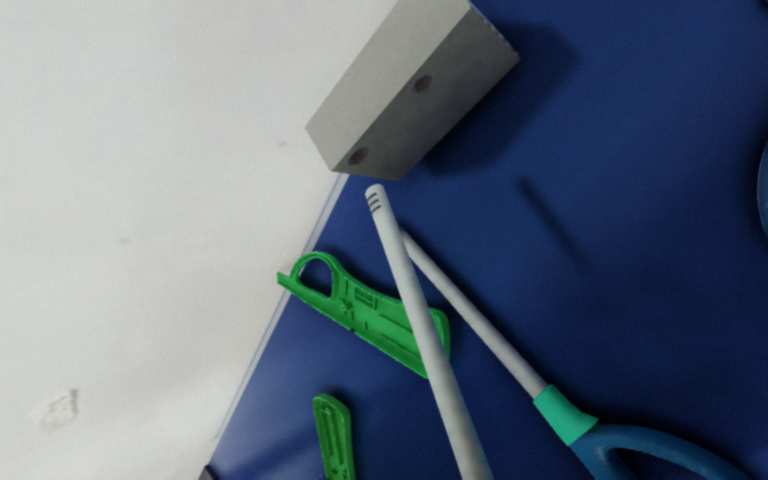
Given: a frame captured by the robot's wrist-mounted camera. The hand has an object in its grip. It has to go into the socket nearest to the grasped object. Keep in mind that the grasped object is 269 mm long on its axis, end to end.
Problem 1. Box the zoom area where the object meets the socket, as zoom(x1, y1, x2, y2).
zoom(290, 120, 450, 280)
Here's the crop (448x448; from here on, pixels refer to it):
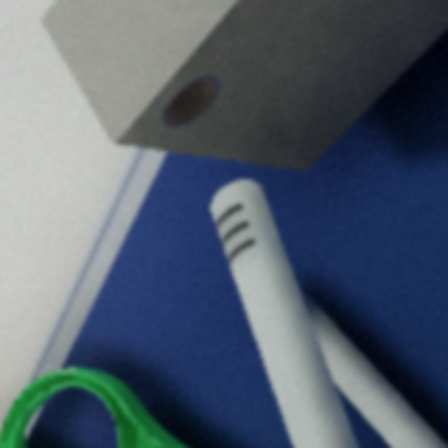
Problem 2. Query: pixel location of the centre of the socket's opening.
(192, 102)
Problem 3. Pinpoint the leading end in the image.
(234, 192)
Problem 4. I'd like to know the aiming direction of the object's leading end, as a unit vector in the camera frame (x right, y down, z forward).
[-0.33, -0.86, 0.39]
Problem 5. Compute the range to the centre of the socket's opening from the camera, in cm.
16.2 cm
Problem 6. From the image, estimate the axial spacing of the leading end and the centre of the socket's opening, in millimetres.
17.9 mm
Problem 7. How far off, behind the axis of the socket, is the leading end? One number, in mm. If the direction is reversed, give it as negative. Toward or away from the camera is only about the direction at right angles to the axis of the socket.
-5.3
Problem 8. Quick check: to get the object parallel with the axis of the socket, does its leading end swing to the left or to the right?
Left
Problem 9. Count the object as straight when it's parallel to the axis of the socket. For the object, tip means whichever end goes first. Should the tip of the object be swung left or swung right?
It should be swung left.
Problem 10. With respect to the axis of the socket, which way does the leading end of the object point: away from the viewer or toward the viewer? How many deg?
Away, 5 degrees
